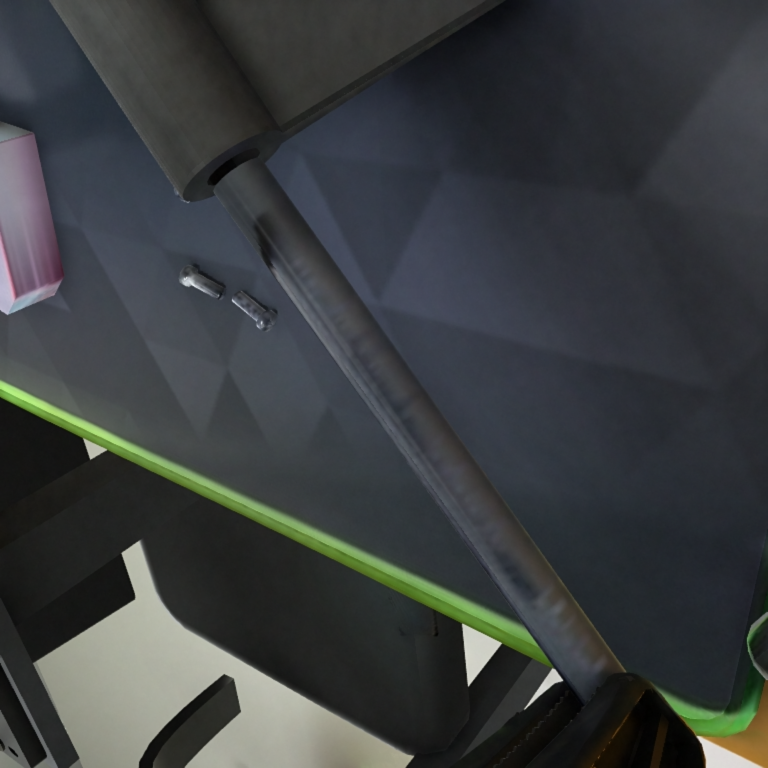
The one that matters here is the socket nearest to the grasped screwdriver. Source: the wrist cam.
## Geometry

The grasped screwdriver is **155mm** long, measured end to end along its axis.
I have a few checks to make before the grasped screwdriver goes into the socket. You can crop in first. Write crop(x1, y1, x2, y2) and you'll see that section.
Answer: crop(120, 100, 390, 370)
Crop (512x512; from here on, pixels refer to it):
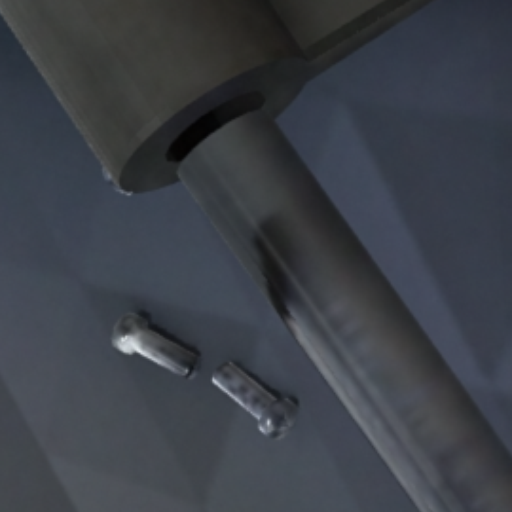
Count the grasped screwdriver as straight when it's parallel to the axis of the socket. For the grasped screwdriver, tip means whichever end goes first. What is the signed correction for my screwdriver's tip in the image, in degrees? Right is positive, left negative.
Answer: 2°
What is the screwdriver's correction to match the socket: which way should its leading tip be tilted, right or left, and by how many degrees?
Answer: Right, 2 degrees
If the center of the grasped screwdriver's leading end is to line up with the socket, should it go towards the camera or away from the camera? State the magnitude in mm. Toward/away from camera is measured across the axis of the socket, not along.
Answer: Away, 4.7 mm
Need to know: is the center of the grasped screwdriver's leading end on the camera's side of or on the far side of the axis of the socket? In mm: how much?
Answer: Camera's side, 4.7 mm
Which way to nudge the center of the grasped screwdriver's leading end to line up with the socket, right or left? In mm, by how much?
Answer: Right, 0.2 mm
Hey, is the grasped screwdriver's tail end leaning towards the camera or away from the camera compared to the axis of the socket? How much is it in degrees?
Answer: 0 deg
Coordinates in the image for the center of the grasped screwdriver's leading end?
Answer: (222, 143)
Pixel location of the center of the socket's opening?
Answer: (216, 127)
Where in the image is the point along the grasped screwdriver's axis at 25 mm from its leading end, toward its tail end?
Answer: (448, 458)
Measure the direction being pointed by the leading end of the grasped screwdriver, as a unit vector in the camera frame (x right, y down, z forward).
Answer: [-0.58, -0.81, -0.05]
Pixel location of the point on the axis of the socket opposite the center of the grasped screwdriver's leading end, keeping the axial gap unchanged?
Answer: (235, 157)
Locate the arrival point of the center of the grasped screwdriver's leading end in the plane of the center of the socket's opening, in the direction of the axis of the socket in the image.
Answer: (202, 112)
